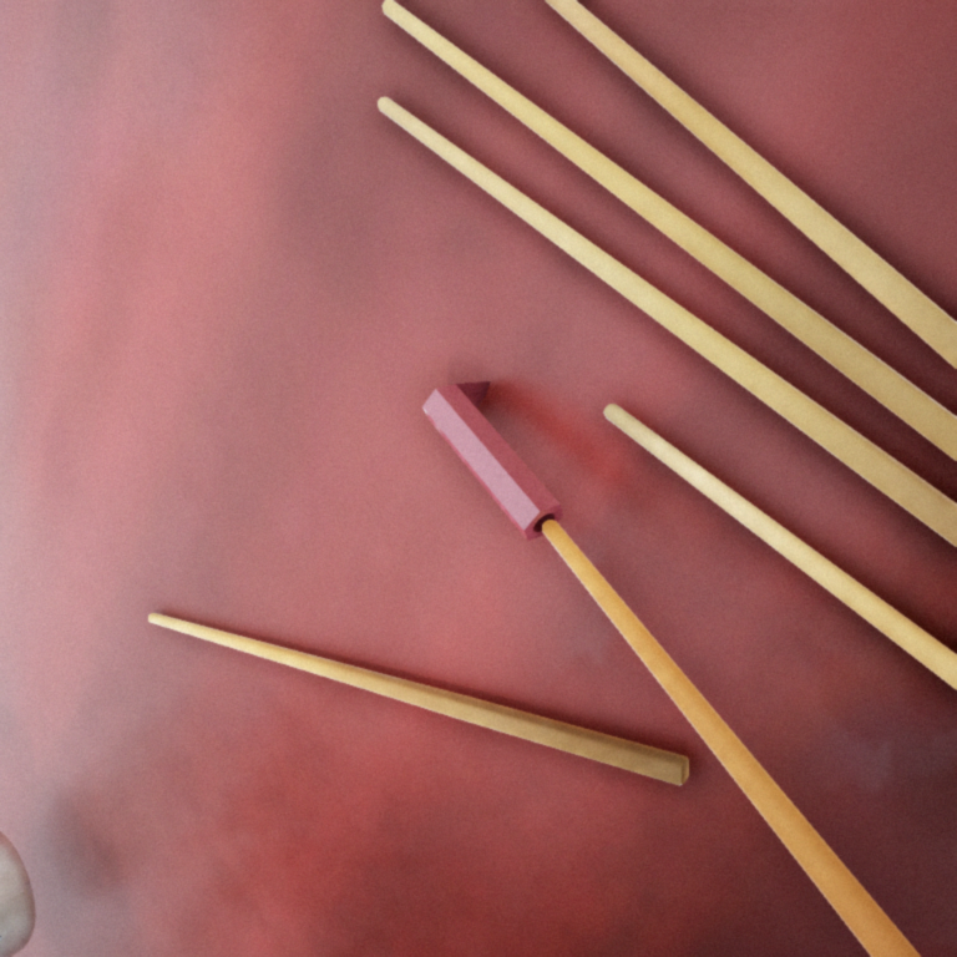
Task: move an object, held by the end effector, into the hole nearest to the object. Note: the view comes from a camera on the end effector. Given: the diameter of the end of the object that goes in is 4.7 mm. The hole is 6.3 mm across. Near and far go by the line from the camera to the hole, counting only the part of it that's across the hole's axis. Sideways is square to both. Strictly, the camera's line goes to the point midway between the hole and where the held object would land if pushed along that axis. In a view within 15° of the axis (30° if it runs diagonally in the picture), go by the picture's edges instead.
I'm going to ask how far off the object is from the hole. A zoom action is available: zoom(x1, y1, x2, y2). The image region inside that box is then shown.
zoom(500, 470, 630, 600)
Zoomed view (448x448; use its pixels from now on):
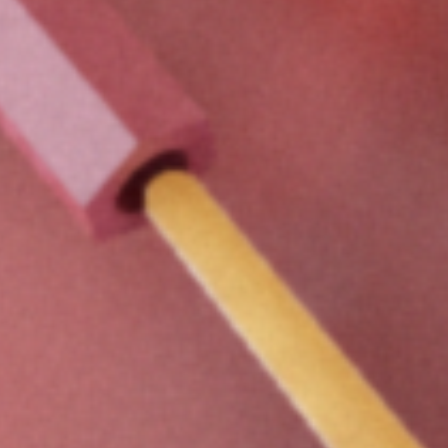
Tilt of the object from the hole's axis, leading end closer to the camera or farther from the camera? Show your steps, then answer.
If it were straight, the object would be seen about 65° from end-on
It's seen about 54° from end-on
Its tail end leans 65 - 54 = 11° closer to the camera, so its leading end points farther from the camera
Final answer: Farther
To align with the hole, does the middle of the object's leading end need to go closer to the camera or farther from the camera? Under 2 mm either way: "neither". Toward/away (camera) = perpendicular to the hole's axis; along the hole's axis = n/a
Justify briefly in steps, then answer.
Leading end at x=163, y=186, hole at x=152, y=181
Gap along the axis ≈ 0.7 mm
Pushed straight in, it lands at x=158, y=180
Its miss has a component of 2.8 px farther from the camera
Scale that way ≈ 6.1 px/mm
Offset = 2.8 / 6.1 = 0.5 mm
Final answer: neither
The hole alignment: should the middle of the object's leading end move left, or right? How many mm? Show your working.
Leading end at x=163, y=186, hole at x=152, y=181
Gap along the axis ≈ 0.7 mm
Pushed straight in, it lands at x=158, y=180
Its miss has a component of 5.6 px right
Scale that way ≈ 14.09 px/mm
Offset = 5.6 / 14.09 = 0.4 mm
Final answer: Left, 0.4 mm
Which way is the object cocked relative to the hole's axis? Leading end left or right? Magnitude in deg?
Right, 1°
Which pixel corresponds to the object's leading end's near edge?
x=152, y=172
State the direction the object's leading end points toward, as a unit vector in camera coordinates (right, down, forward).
[-0.45, -0.60, 0.66]
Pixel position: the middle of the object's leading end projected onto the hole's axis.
x=157, y=188
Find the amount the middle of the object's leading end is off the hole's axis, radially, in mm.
0.6 mm
